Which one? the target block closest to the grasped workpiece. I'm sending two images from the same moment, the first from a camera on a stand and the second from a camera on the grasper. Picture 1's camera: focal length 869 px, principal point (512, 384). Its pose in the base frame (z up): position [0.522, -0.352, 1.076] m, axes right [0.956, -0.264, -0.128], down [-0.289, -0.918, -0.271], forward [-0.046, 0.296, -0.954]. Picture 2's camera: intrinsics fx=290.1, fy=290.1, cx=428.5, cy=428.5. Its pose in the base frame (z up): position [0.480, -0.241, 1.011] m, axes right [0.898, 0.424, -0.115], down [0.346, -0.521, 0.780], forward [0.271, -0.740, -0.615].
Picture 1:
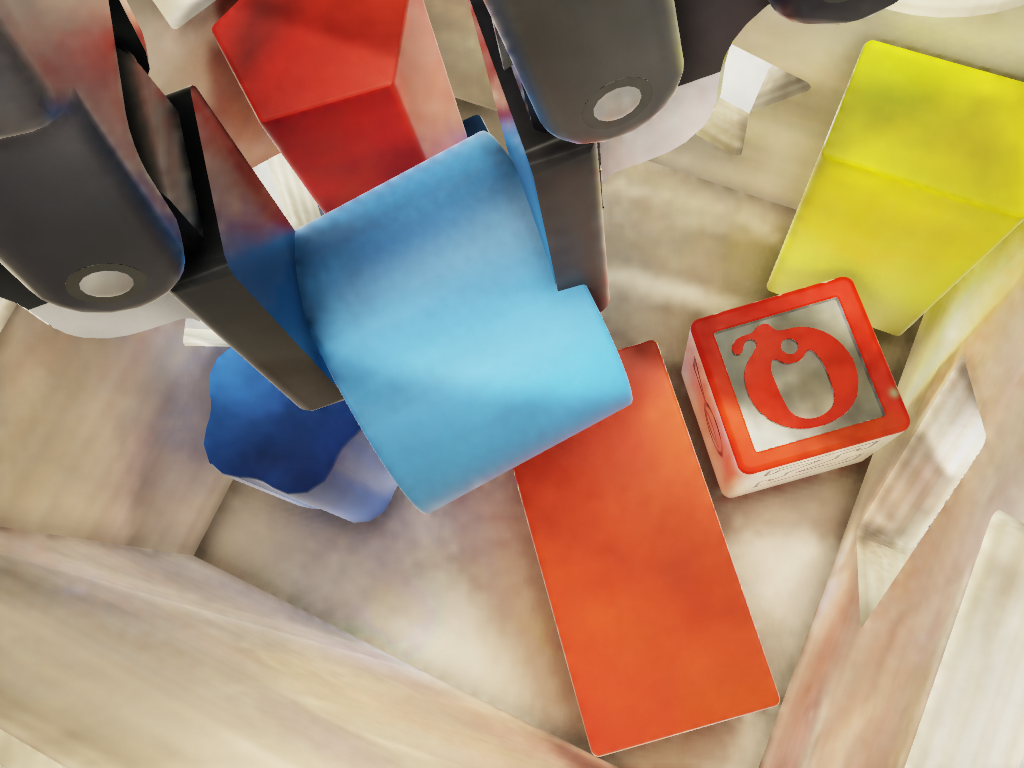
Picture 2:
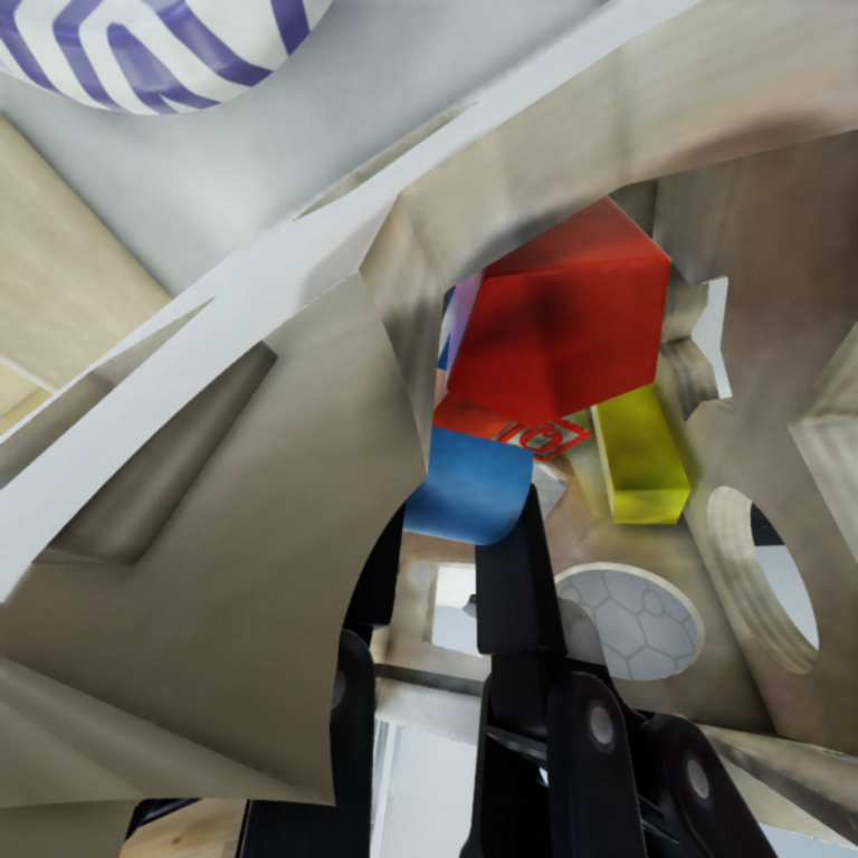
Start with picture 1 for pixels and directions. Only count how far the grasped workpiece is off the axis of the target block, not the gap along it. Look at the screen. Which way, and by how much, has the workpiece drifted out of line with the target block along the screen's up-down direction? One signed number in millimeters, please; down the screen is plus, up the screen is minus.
-24.9 mm
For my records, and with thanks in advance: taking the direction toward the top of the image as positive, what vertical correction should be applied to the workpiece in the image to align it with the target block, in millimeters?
-24.9 mm
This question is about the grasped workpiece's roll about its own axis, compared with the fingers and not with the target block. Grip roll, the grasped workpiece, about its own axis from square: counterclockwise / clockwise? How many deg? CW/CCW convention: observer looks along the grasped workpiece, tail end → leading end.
11° counterclockwise
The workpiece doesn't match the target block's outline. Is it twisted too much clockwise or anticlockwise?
anticlockwise
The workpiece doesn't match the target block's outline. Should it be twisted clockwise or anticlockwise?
clockwise
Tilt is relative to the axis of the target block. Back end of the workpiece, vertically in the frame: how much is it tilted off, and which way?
3°, down
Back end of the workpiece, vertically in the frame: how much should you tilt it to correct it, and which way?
3°, up
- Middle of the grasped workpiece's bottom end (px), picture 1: (455, 321)
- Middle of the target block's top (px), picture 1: (626, 535)
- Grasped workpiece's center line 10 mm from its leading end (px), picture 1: (442, 298)
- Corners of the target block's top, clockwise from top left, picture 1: (488, 386), (656, 335), (785, 706), (592, 760)
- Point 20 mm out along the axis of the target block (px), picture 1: (625, 520)
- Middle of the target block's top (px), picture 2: (450, 440)
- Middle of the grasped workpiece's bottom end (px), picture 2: (447, 472)
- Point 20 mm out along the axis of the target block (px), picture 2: (446, 479)
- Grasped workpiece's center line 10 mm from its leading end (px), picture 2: (444, 506)
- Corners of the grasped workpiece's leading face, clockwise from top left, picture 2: (407, 420), (534, 450), (472, 506), (388, 488)
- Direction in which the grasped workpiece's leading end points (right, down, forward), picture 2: [0.13, -0.82, 0.56]
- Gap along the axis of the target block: 36.0 mm
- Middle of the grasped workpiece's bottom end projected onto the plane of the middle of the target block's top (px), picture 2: (454, 386)
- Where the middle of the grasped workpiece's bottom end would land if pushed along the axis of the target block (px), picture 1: (495, 392)
